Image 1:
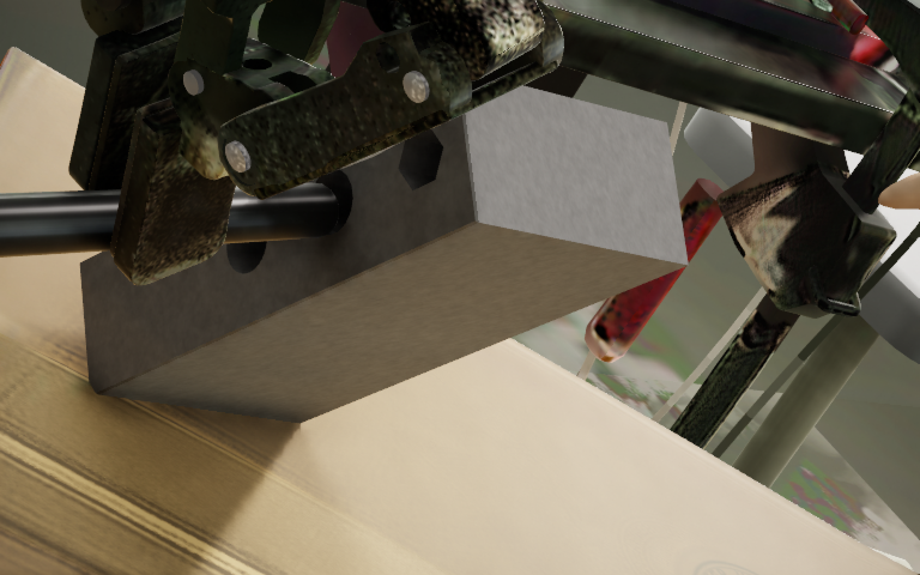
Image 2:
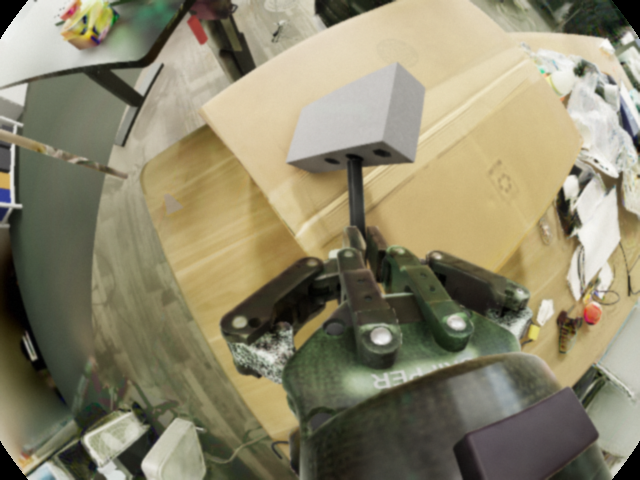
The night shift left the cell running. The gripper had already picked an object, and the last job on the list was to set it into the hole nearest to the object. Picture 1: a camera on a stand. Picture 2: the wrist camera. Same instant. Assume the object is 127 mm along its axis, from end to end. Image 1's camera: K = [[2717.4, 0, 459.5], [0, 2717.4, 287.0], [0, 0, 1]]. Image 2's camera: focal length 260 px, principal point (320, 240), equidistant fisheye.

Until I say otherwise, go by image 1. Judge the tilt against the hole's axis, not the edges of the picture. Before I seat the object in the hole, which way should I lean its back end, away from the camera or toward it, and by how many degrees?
Away from the camera, by 15 degrees.
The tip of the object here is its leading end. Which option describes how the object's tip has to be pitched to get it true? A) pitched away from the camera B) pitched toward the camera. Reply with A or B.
B
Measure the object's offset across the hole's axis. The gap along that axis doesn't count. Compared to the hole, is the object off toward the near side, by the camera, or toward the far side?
Toward the far side, 0.9 mm.
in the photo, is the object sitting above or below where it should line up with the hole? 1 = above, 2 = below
2
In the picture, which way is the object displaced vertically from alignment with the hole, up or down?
Down
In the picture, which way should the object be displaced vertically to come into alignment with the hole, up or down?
Up
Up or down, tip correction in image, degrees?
Down 8°
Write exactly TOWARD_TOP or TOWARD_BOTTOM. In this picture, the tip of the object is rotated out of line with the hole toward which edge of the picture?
TOWARD_TOP
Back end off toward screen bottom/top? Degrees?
Toward screen bottom, 8°
